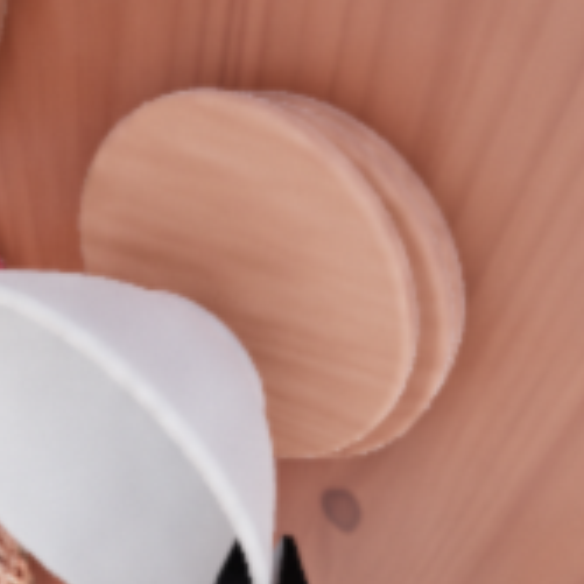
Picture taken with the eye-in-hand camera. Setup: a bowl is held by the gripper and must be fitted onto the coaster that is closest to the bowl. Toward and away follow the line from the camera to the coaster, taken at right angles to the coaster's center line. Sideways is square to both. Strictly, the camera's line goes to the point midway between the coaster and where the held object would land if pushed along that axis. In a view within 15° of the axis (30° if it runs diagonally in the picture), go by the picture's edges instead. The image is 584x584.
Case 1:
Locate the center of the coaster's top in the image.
(222,300)

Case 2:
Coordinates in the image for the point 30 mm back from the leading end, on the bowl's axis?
(94,457)

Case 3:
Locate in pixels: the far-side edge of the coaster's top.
(135,373)

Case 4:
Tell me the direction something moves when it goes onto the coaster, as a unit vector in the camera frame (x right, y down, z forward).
[0.53, -0.50, 0.69]

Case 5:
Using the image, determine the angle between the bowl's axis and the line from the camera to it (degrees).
55°

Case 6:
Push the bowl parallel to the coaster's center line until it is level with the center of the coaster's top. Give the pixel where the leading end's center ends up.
(222,340)

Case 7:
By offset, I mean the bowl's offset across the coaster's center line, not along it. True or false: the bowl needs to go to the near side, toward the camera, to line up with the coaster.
True

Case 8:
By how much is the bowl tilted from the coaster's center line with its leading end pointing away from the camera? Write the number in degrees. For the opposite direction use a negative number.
-4

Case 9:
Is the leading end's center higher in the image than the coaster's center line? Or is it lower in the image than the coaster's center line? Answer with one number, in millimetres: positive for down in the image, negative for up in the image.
7.0

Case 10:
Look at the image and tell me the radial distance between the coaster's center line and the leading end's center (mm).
10.9 mm
